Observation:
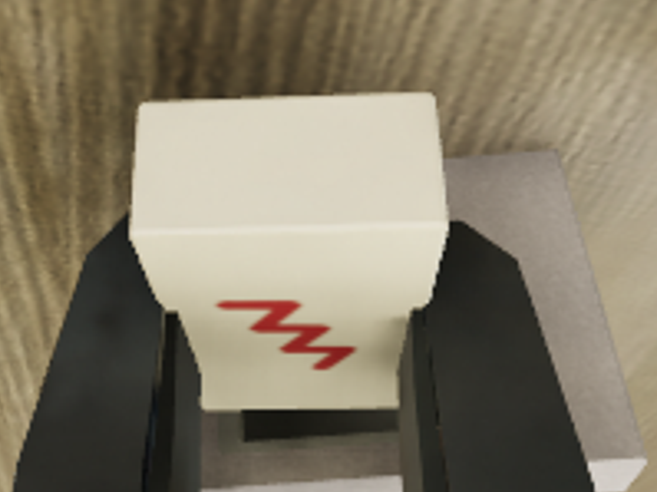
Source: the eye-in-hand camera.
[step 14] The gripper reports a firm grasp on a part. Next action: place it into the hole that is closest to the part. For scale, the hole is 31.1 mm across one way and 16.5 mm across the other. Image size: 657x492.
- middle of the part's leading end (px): [301, 361]
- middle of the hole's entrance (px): [336, 384]
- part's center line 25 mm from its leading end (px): [297, 299]
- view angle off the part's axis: 18°
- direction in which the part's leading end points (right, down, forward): [0.06, 0.45, 0.89]
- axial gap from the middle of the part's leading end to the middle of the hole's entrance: 8.6 mm
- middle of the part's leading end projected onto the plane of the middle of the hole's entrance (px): [302, 384]
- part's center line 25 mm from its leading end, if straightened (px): [295, 276]
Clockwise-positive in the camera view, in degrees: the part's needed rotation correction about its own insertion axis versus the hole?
-3°
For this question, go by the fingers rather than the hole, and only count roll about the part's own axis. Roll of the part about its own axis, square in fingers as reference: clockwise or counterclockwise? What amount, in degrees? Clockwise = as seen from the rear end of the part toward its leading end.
counterclockwise, 1°
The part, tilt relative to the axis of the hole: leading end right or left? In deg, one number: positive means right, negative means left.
0
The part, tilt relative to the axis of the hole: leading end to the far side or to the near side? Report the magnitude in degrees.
far side, 7°
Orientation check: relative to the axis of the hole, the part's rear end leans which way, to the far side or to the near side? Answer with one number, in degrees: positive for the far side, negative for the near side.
-7
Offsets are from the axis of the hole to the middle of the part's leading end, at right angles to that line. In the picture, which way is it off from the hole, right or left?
left
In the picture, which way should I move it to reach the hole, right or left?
right
